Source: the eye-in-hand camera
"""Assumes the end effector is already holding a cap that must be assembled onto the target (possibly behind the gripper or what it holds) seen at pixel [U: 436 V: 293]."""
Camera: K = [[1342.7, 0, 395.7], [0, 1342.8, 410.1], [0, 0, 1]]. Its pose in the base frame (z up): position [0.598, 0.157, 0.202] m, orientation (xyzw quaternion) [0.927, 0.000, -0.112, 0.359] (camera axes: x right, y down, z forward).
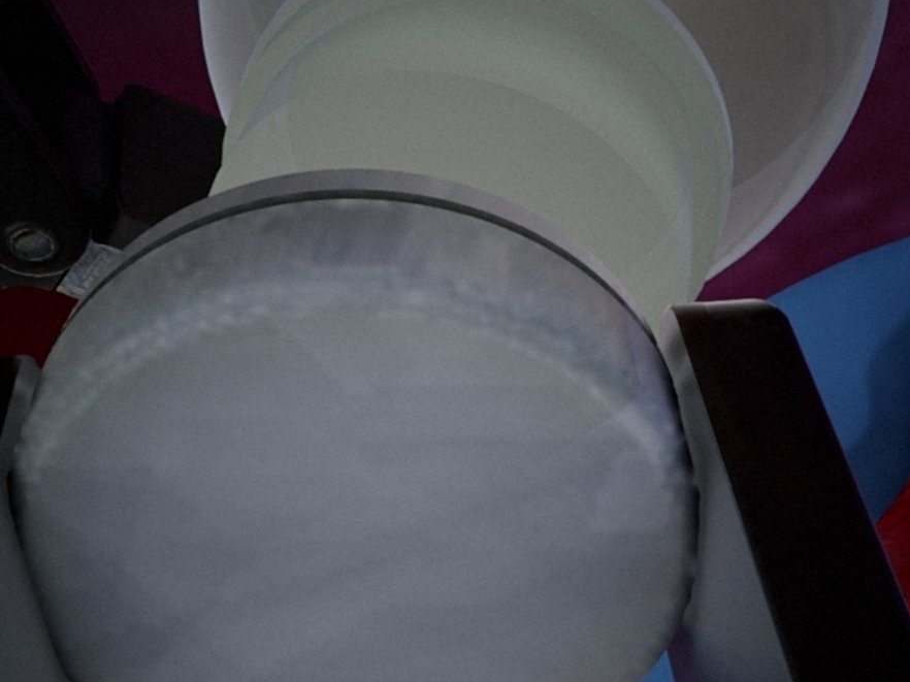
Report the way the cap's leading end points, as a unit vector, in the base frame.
[-0.21, -0.10, -0.97]
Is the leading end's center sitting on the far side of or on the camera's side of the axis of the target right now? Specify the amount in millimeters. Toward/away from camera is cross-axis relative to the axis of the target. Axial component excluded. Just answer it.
0.5 mm to the far side
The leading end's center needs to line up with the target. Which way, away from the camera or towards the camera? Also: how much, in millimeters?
0.5 mm towards
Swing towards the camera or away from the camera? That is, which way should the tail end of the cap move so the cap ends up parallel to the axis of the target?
Away
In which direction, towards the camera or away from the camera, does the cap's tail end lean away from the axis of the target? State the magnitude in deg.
9° towards
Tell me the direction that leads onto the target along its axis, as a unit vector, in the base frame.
[0.00, 0.00, -1.00]
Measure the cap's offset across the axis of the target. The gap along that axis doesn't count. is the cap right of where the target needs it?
no
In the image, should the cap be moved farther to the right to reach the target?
Yes
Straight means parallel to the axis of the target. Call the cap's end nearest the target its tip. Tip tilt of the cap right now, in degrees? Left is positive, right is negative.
+10°
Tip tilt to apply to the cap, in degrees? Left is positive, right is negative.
-10°
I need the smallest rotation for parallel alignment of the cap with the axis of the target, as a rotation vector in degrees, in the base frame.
[6, -12, 0]
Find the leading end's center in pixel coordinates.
[359, 453]
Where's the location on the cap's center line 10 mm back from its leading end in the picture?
[354, 561]
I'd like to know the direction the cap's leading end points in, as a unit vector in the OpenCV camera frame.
[0.00, -0.59, 0.81]
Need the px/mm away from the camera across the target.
10.9
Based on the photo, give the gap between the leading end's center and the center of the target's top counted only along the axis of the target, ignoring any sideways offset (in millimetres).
16.8
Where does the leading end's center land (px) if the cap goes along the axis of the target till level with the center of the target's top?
[412, 291]
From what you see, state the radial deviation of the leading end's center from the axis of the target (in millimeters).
1.8
